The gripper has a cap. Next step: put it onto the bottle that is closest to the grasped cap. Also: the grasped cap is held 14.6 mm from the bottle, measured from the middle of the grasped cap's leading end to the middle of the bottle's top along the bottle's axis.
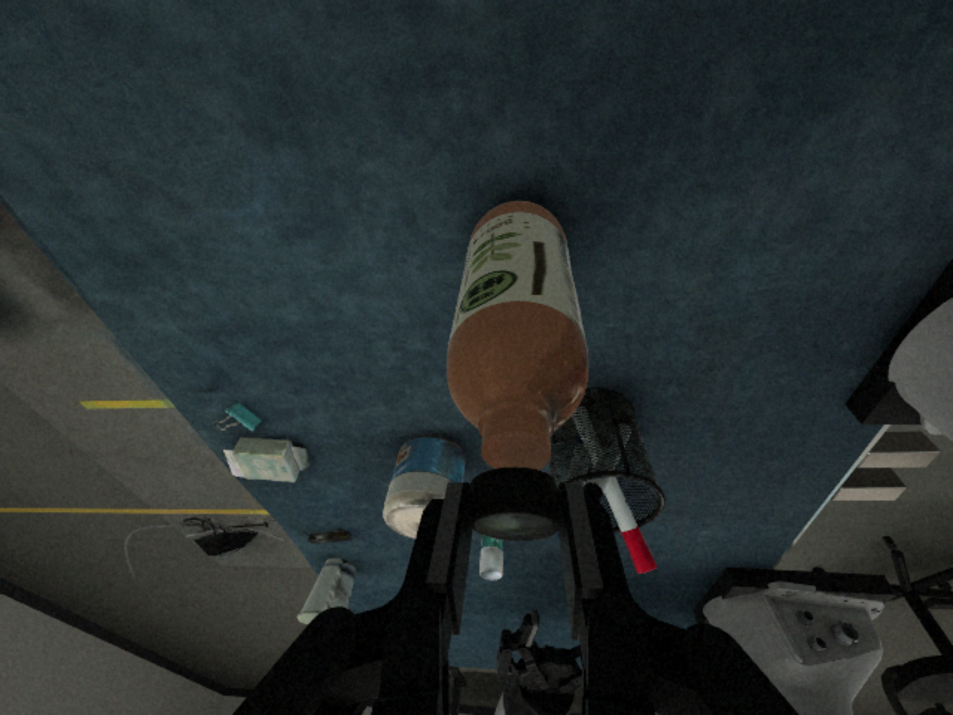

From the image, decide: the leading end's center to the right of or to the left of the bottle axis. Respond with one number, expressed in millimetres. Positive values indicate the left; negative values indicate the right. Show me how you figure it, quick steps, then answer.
Leading end at (514, 484), bottle at (516, 454)
Gap along the axis ≈ 14.6 mm
Pushed straight on, it lands at (514, 449)
Its miss has a component of 1.5 px to the left
Scale that way ≈ 2.72 px/mm
Offset = 1.5 / 2.72 = 0.6 mm
Answer: 0.6

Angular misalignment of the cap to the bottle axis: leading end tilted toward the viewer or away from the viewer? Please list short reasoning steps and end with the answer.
If it were straight, the cap would be seen about 57° from end-on
It's seen about 66° from end-on
Its back end leans 66 - 57 = 9° away from the viewer, so its leading end points toward the viewer
Answer: Toward

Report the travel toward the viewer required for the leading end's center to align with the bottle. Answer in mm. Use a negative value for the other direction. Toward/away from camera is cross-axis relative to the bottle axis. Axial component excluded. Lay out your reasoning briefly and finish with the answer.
Leading end at (514, 484), bottle at (516, 454)
Gap along the axis ≈ 14.6 mm
Pushed straight on, it lands at (514, 449)
Its miss has a component of 4.8 px toward the viewer
Scale that way ≈ 1.67 px/mm
Offset = 4.8 / 1.67 = 2.9 mm
Answer: -2.9

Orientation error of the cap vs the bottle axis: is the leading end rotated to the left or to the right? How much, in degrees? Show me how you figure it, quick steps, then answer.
Leading end at (514, 484)
10 mm back along its center line: (513, 514)
If it were straight, that would be at (514, 511)
The difference has a component of 0.2 px to the left
At about 3.11 px/mm, that's 0.2 / 3.11 = 0.1 mm
Its back end leans asin(0.1 / 10) = 1° that way, so its leading end points to the right
Answer: Right, 1 degree
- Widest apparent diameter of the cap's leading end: 88 px
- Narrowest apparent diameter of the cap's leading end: 38 px
